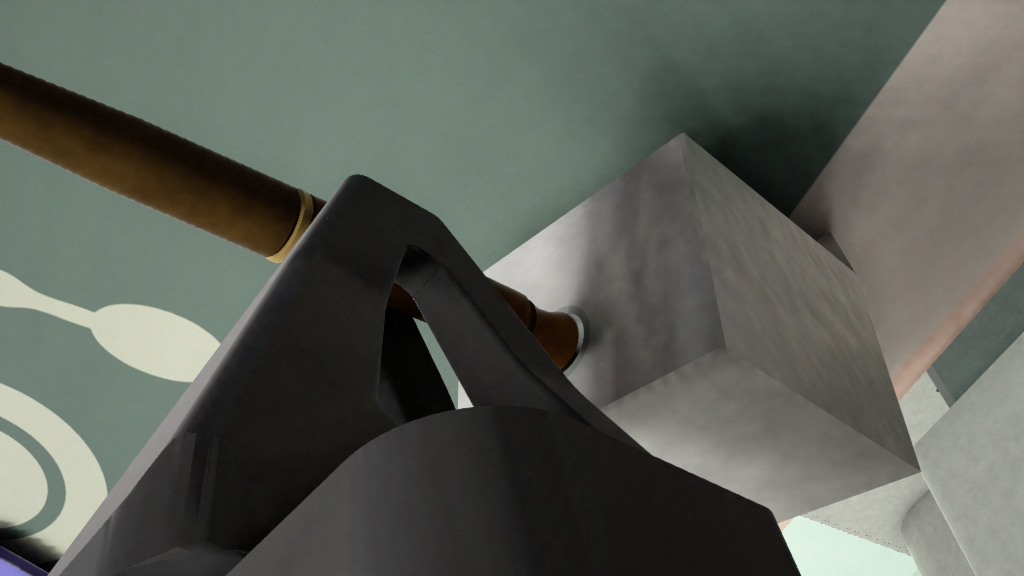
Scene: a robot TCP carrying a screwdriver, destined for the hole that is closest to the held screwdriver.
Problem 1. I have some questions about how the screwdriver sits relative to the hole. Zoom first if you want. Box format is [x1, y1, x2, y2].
[490, 290, 630, 430]
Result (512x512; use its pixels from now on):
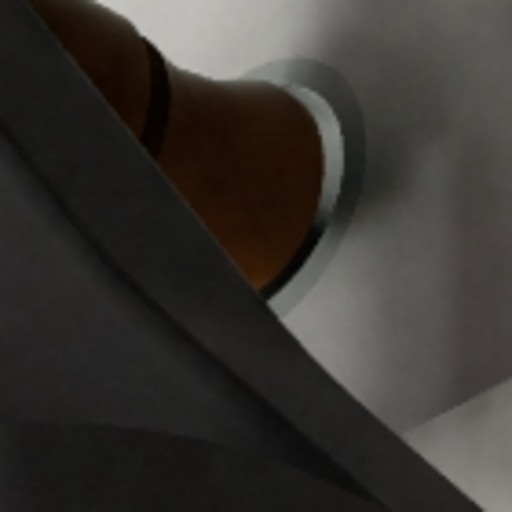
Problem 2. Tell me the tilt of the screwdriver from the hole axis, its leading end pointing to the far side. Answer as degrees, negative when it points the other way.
3.6
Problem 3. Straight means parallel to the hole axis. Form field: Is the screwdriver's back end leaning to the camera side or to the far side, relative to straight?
The back end leans 3.6° to the camera side.
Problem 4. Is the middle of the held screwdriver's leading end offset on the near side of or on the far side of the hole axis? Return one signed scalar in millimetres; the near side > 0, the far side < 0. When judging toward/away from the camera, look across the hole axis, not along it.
5.2
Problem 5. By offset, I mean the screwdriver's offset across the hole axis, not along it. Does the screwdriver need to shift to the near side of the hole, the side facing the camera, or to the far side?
far
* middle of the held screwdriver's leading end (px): [249, 197]
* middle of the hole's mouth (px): [249, 201]
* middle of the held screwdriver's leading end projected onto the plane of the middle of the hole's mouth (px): [316, 233]
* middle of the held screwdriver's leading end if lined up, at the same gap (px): [184, 165]
